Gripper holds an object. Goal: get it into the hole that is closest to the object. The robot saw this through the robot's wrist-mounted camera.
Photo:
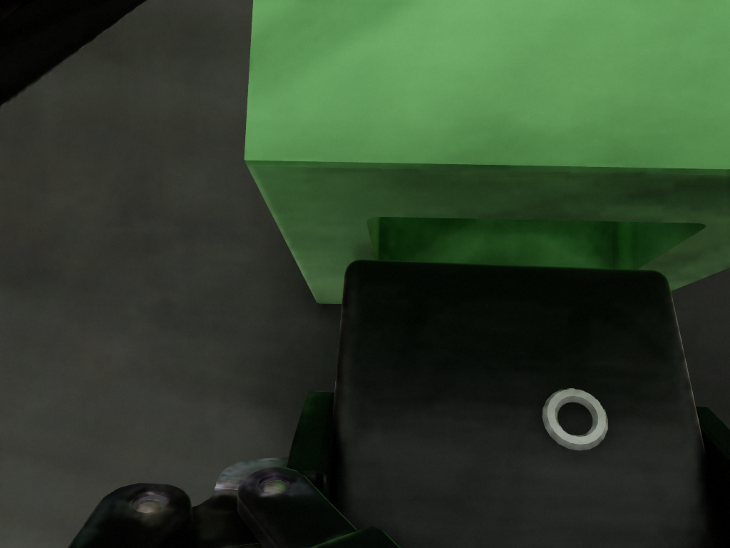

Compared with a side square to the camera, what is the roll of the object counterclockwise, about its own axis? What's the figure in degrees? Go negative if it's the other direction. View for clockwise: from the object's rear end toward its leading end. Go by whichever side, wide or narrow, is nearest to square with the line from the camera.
-10.2
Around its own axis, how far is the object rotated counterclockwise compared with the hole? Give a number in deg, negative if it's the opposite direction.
-0.1
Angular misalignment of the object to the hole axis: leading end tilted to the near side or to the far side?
Far side
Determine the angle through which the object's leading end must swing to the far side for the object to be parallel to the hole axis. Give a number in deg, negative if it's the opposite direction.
-22.9
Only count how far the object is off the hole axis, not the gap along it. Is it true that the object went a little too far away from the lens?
Yes
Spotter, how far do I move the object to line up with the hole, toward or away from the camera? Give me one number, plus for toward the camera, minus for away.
+4.0 mm
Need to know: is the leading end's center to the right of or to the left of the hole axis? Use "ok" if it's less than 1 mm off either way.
Left
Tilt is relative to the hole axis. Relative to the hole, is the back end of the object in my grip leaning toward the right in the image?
Yes
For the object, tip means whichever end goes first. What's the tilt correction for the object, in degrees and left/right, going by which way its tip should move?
3.0° right
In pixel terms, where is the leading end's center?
[490, 334]
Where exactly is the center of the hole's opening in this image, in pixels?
[513, 255]
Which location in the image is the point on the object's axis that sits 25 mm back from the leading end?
[496, 423]
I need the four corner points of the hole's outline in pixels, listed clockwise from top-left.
[368, 216], [725, 223], [614, 282], [369, 277]
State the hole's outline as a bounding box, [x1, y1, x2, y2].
[368, 216, 725, 282]
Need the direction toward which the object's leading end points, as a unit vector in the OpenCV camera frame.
[0.04, -0.83, 0.56]
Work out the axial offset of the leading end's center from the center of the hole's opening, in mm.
20.8
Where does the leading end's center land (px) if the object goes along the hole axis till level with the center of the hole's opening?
[489, 259]
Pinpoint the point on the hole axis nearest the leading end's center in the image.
[515, 333]
